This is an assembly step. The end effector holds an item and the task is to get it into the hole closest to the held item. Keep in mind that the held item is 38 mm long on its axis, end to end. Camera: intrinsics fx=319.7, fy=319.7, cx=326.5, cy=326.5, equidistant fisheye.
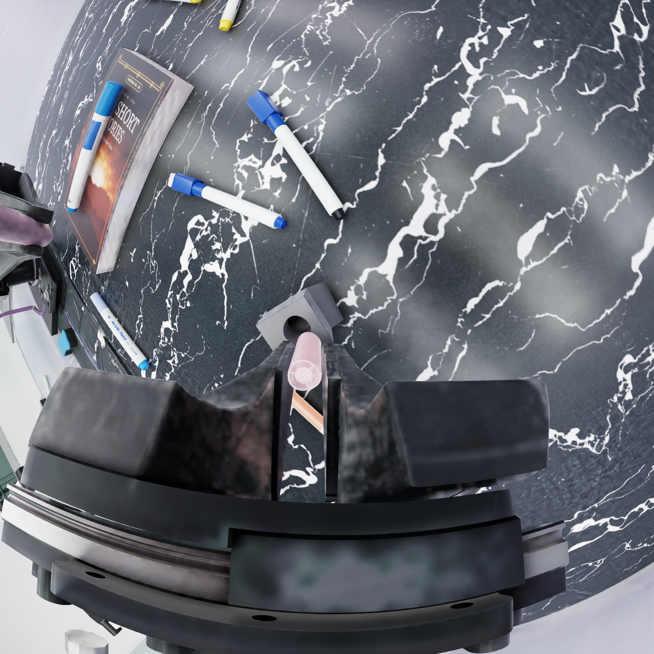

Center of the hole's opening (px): (296, 329)
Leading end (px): (308, 343)
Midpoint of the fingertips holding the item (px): (309, 337)
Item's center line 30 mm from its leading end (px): (305, 367)
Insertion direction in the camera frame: [-0.02, -0.26, 0.97]
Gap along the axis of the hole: 0.003 m
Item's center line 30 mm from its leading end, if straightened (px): (306, 367)
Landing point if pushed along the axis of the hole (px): (308, 342)

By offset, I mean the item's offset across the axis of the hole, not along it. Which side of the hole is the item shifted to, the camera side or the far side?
The far side, 5 mm.

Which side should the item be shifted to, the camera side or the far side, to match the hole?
The camera side, 5 mm.
